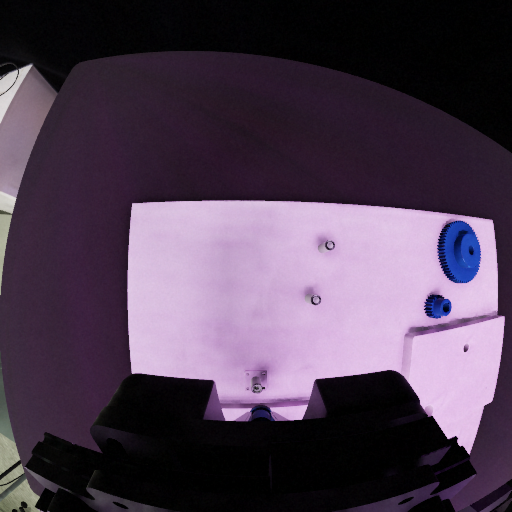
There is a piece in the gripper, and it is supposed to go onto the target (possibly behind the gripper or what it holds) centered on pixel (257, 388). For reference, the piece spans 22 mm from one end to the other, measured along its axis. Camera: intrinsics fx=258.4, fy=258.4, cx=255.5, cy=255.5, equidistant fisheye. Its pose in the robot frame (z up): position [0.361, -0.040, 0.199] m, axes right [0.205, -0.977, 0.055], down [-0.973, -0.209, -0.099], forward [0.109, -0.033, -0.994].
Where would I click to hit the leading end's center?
(260, 413)

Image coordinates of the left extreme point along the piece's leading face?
(249, 414)

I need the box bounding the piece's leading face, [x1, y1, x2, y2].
[249, 404, 272, 422]

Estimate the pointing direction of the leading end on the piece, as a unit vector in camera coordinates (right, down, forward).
[0.01, 0.06, 1.00]

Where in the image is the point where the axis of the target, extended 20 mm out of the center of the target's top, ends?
(258, 400)

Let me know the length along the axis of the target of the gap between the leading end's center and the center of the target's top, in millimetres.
26.4 mm

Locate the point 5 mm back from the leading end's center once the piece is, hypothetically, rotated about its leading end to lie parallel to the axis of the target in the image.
(261, 417)

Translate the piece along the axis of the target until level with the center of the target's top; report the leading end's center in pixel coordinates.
(258, 396)

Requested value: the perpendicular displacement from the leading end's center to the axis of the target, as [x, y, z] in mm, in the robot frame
[6.2, 2.2, 0.0]

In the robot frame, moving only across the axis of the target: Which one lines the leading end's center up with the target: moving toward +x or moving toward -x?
+x

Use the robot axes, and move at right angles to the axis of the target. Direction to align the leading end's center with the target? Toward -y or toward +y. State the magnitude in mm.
+y, 2.2 mm

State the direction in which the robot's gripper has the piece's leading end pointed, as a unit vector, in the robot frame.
[0.05, -0.05, -1.00]

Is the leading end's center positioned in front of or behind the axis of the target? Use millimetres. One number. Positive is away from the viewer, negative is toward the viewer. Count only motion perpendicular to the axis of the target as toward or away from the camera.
6.6

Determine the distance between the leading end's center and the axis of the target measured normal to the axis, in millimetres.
6.6 mm
